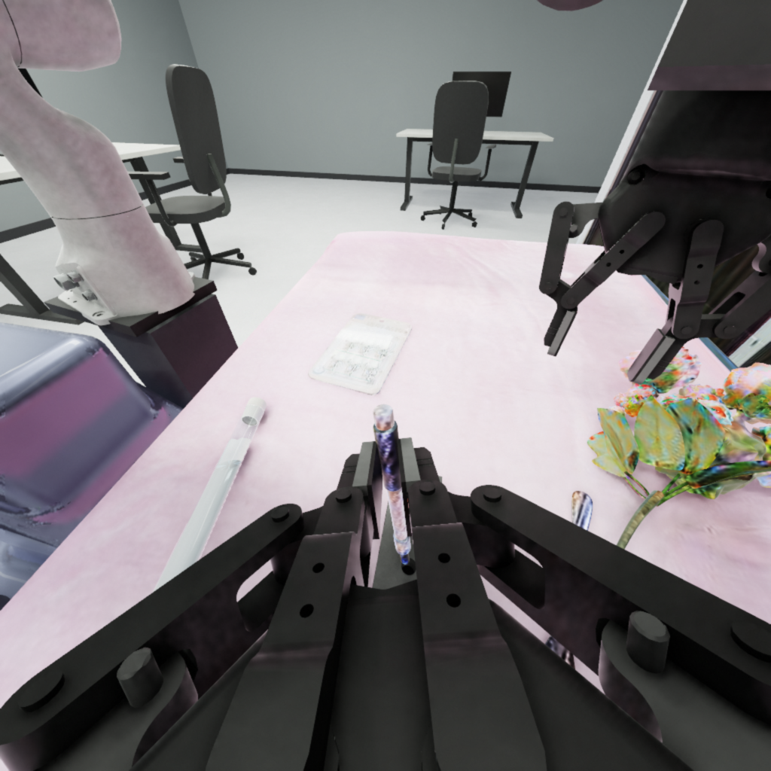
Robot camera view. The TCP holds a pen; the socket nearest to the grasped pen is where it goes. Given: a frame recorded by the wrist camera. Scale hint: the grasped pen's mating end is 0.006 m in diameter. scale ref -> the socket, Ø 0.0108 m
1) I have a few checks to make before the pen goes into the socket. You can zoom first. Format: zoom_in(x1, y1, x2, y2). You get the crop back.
zoom_in(360, 520, 460, 620)
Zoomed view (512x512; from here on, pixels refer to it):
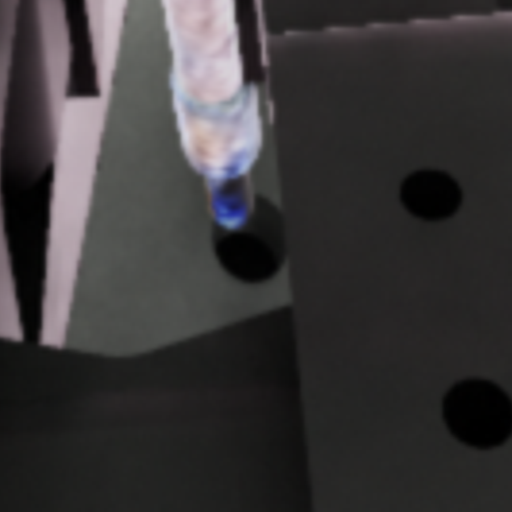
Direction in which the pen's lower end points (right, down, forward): [0.11, 0.80, 0.59]
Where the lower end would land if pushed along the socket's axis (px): (228,222)
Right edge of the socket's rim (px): (289,237)
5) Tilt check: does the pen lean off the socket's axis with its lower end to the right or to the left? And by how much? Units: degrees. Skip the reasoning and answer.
Right, 7°
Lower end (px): (231,207)
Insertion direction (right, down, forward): [-0.01, 0.72, 0.70]
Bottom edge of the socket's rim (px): (253,282)
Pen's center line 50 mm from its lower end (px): (203,16)
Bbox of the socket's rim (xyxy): [211, 193, 289, 282]
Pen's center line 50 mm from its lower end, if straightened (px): (256,75)
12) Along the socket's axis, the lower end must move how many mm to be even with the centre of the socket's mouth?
Unclear from nearly end-on: roughly 0 to 11 mm. A side view would help.
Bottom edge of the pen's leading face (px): (232,231)
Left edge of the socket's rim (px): (211,237)
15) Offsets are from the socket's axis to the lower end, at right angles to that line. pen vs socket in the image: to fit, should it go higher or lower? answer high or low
low
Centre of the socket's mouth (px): (250,237)
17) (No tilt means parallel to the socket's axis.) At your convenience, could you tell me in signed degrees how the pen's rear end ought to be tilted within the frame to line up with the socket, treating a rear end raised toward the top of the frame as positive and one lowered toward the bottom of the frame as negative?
-8°
